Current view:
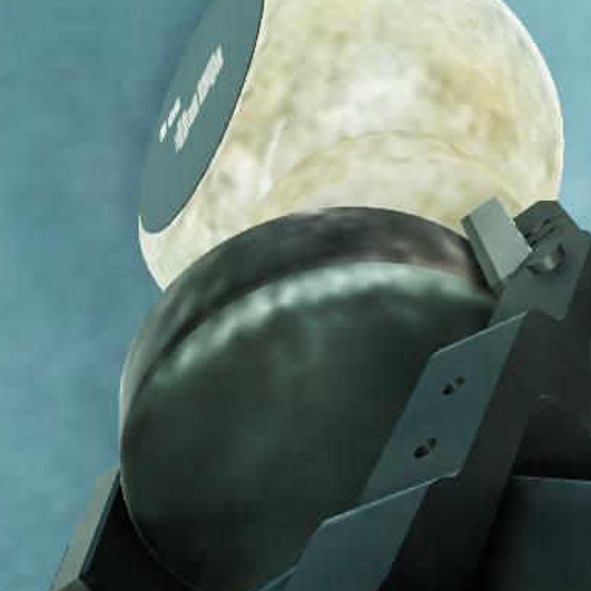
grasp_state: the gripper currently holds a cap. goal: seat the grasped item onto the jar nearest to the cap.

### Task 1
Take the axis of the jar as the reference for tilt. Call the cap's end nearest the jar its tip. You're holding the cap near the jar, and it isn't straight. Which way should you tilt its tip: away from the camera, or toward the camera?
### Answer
toward
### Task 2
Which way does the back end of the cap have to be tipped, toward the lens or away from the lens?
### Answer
Away from the lens
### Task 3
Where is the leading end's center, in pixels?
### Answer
(335, 392)
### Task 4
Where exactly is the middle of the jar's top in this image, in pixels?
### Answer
(400, 301)
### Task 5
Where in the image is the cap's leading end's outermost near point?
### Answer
(273, 217)
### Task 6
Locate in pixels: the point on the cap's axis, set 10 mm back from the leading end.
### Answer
(345, 430)
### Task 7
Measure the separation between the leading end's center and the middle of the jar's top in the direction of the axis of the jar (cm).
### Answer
2.16
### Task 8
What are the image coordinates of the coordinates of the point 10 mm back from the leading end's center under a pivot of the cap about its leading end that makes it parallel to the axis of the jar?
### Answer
(346, 433)
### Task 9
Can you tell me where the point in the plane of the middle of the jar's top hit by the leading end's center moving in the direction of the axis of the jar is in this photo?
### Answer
(314, 314)
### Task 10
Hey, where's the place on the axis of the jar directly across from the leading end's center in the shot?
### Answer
(429, 376)
